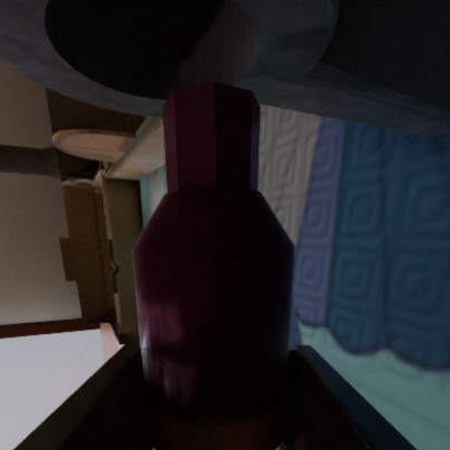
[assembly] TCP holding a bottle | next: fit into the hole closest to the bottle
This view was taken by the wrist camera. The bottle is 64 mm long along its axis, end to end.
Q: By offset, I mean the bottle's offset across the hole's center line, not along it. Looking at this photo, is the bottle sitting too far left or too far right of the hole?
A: It's sitting too far right.
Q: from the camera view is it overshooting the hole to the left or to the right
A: to the right
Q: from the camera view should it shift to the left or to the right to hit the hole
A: to the left
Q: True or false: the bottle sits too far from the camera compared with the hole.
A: False
